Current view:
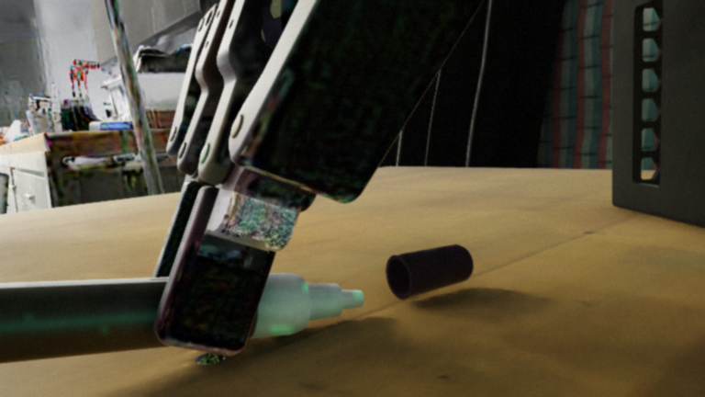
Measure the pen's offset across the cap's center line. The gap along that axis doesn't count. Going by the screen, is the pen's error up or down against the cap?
The error is down on the screen.

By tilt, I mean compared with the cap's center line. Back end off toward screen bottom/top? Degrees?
Toward screen top, 9°

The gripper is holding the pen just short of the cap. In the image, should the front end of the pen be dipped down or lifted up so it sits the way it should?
up

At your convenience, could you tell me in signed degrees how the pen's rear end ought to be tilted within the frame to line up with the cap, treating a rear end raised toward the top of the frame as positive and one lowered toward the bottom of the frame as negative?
-9°
